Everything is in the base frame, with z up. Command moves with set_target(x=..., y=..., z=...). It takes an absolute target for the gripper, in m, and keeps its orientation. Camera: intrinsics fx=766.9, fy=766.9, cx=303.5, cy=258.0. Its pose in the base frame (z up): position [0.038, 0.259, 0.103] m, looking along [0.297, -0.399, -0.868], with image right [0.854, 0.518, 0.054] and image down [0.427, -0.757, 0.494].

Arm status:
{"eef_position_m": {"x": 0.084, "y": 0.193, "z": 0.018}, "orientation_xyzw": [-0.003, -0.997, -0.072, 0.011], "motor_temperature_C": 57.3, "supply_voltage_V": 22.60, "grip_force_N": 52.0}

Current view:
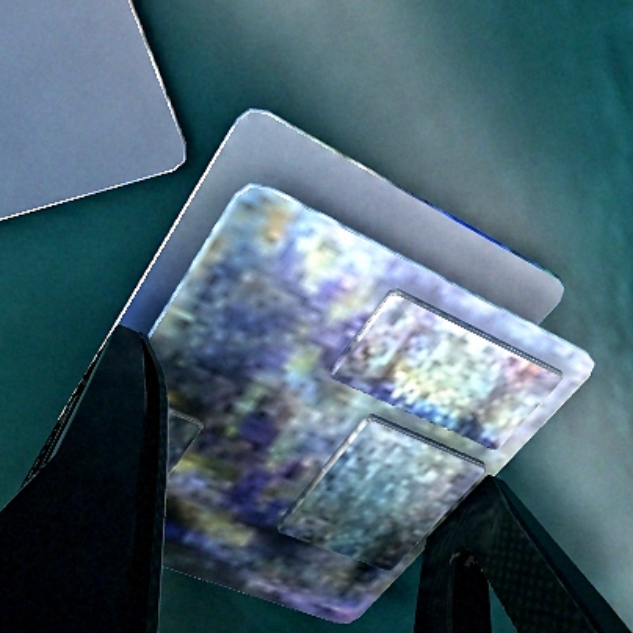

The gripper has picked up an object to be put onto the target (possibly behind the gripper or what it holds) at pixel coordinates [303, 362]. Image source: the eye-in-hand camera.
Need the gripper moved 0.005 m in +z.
set_target(x=0.084, y=0.193, z=0.023)
